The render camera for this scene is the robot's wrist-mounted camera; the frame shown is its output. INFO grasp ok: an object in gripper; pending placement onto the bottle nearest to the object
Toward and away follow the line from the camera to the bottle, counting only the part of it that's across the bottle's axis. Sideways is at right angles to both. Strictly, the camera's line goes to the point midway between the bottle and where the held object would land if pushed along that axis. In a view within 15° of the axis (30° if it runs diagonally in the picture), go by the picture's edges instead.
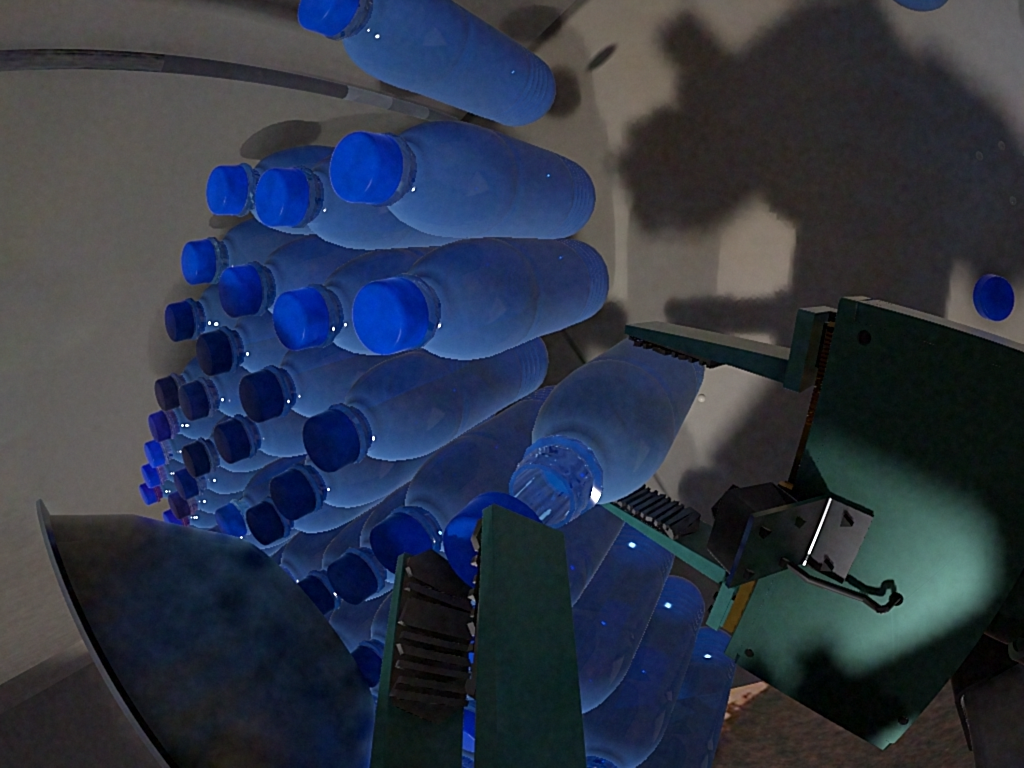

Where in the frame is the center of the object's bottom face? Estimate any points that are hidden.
(505, 534)
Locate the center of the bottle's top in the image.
(540, 497)
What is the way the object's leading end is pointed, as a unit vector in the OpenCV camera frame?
[0.49, -0.27, 0.83]
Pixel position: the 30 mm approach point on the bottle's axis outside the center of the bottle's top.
(493, 544)
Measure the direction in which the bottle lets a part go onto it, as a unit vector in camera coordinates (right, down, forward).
[0.49, -0.26, 0.84]
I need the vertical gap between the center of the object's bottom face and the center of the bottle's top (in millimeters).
20.2
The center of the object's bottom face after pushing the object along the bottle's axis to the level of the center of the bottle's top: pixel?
(536, 504)
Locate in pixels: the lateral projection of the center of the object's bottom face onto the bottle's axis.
(510, 527)
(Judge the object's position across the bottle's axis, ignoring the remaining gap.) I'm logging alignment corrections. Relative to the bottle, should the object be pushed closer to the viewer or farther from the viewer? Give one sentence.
It should be pushed closer to the viewer.
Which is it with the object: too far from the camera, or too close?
Too far from the camera, 3.5 mm.
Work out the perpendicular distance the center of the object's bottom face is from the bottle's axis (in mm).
3.6
